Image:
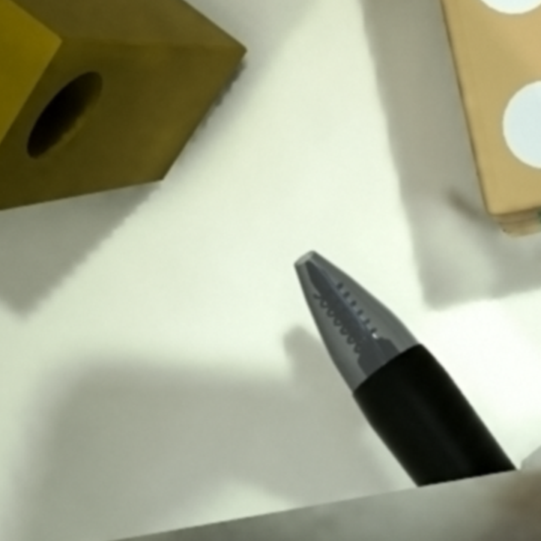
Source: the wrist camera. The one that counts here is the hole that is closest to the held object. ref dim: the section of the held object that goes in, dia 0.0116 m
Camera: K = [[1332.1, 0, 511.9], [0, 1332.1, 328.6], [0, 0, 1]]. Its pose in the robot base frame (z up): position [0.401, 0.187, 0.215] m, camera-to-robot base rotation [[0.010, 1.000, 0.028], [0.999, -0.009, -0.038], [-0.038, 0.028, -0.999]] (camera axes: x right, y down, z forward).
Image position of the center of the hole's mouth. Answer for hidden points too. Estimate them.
[65, 115]
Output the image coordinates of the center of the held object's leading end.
[304, 258]
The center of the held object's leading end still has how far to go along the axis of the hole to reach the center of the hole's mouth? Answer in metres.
0.0341 m
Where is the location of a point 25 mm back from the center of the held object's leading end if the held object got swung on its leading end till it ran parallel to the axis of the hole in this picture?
[461, 378]
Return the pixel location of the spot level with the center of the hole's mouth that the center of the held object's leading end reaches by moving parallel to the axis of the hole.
[90, 95]
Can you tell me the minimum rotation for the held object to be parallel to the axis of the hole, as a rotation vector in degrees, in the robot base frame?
[-5, 4, 15]
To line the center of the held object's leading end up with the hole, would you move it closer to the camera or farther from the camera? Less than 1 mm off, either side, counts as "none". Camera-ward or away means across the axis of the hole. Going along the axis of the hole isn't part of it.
closer
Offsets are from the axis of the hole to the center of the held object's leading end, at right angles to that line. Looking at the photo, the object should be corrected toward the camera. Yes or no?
Yes
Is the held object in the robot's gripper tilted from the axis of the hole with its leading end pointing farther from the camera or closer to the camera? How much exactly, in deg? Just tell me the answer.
farther, 5.2 degrees
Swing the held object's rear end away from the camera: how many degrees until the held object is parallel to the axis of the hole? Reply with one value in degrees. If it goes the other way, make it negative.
5.2
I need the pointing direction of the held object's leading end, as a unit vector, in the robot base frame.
[-0.79, -0.60, -0.12]
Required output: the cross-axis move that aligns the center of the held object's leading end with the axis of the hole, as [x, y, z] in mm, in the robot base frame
[2.9, -2.3, 2.7]
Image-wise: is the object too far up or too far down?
Too far up
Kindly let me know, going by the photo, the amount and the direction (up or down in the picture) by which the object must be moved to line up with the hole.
Down, 4.0 mm
